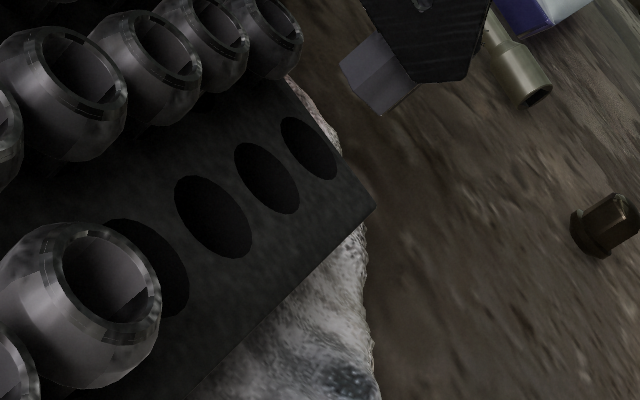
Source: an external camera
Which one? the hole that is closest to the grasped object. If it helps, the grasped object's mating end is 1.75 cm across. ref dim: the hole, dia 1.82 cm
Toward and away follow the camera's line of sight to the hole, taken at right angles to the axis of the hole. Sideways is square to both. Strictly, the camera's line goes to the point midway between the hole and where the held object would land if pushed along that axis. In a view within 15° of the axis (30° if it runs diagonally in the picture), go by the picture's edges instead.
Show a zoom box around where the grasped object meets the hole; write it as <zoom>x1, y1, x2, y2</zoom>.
<zoom>190, 10, 410, 230</zoom>
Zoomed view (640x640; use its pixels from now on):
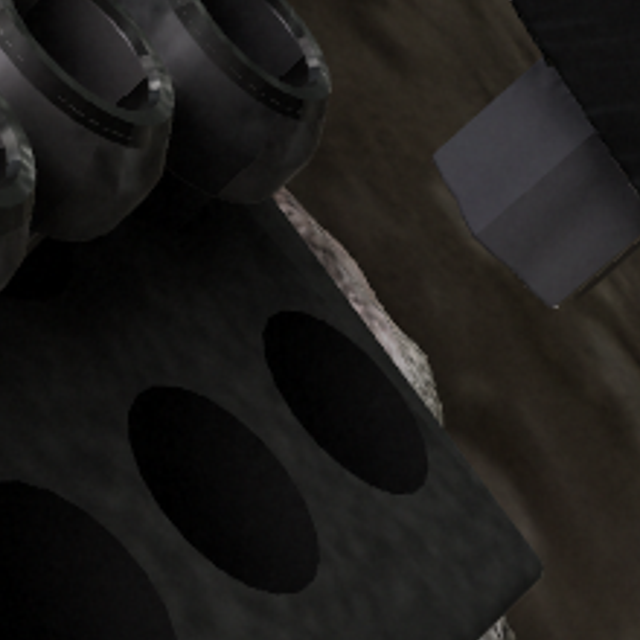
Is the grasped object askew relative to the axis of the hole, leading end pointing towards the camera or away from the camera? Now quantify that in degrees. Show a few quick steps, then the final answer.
If it were straight, the grasped object would be seen about 69° from end-on
It's seen about 74° from end-on
Its back end leans 74 - 69 = 5° away from the camera, so its leading end points towards the camera
Answer: towards, 5°
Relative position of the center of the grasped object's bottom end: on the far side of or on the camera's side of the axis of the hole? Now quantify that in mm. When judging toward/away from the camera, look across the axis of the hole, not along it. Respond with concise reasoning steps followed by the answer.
Leading end at [505, 230], hole at [346, 402]
Gap along the axis ≈ 18.9 mm
Pushed straight in, it lands at [340, 370]
Its miss has a component of 16.3 px away from the camera
Scale that way ≈ 5.28 px/mm
Offset = 16.3 / 5.28 = 3.1 mm
Answer: far side, 3.1 mm
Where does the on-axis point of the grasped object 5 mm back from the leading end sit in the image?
[552, 189]
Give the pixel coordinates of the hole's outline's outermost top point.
[272, 314]
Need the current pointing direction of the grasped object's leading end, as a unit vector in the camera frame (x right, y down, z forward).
[-0.71, 0.58, 0.39]
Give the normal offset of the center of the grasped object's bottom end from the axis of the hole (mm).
3.8 mm
